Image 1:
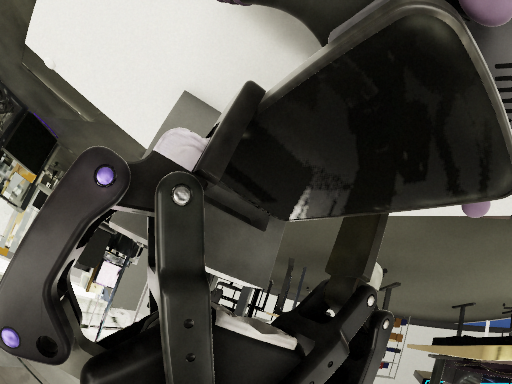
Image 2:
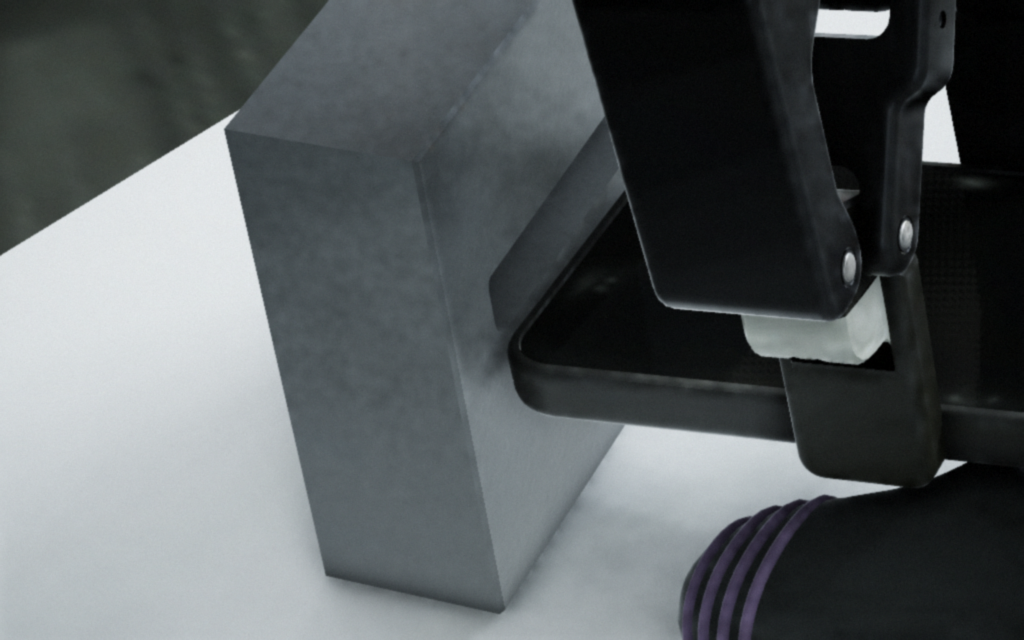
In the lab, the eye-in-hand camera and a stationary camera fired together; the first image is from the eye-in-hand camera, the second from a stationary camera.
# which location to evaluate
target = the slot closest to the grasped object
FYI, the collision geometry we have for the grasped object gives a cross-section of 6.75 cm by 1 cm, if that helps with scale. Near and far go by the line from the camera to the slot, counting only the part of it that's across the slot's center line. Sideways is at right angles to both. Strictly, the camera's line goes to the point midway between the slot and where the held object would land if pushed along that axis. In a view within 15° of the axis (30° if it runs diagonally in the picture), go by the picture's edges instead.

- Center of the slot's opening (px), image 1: (220, 198)
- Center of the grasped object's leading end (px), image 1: (242, 188)
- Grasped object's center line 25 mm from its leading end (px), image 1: (263, 181)
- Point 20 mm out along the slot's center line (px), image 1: (236, 191)
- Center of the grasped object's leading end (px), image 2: (580, 273)
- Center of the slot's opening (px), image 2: (585, 180)
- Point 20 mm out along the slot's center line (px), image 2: (698, 199)
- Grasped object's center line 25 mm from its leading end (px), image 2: (721, 285)
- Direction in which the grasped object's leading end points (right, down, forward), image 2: [-0.88, -0.08, 0.46]
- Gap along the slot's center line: 1.9 mm
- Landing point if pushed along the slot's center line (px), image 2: (569, 271)
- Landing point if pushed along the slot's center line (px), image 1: (240, 189)
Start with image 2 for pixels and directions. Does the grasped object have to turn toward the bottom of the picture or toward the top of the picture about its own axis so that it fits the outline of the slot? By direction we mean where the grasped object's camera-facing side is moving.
Down
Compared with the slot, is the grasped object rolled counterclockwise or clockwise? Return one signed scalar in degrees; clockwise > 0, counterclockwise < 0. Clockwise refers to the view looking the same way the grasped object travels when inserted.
4
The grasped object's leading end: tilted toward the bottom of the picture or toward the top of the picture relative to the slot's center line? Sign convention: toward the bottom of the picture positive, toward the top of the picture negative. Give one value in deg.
5
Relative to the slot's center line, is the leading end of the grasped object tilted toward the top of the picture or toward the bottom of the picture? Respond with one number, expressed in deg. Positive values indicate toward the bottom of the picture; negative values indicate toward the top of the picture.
5
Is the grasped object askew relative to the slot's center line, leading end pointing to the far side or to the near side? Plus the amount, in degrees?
3° to the far side
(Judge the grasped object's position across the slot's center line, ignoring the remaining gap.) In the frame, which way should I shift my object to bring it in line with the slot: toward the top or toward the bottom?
top
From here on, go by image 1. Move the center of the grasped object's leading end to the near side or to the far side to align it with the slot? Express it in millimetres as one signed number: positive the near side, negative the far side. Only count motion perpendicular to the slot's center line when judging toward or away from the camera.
14.8
